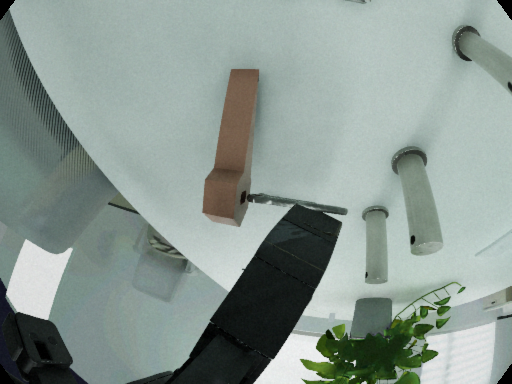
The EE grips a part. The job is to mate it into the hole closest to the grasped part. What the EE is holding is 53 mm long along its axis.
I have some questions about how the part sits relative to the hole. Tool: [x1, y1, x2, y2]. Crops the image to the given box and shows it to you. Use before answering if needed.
[200, 140, 300, 240]
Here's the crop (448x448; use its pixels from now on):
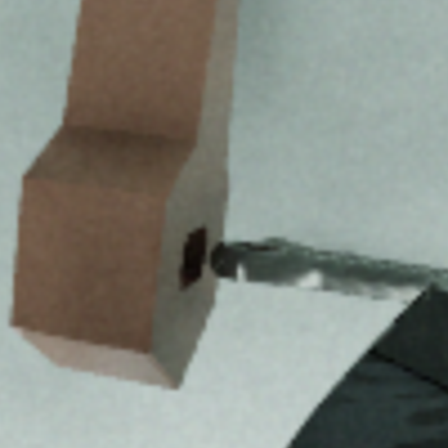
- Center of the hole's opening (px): (194, 256)
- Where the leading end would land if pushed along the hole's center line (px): (201, 254)
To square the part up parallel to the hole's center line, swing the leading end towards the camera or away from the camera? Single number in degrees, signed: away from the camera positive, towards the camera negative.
1
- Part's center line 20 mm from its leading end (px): (378, 281)
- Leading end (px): (210, 256)
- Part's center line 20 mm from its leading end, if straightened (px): (377, 282)
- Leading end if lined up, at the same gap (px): (203, 258)
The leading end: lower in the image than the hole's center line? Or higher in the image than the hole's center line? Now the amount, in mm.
0 mm
